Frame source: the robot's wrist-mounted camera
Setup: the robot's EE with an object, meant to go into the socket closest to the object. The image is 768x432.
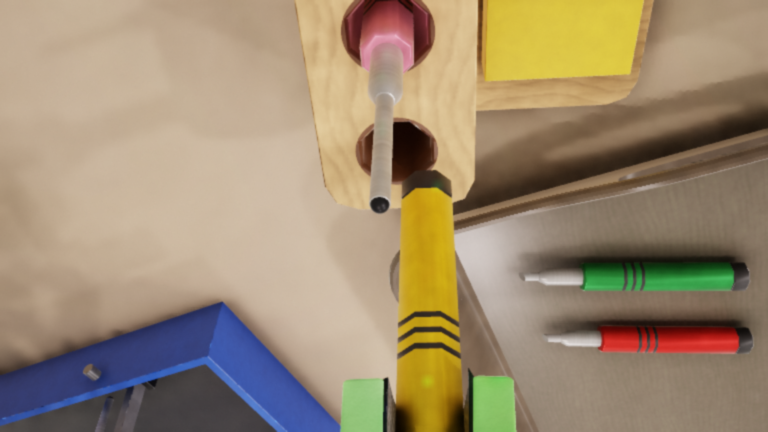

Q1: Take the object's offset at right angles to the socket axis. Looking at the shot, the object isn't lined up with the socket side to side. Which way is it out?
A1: Right
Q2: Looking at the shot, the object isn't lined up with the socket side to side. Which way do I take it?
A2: Left
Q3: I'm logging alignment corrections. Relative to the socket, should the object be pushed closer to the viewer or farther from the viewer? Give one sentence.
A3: It should be pushed farther from the viewer.
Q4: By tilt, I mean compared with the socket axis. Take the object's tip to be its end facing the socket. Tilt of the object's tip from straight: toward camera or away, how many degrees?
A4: Toward, 2°
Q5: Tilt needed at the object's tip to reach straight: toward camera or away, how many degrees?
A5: Away, 2°
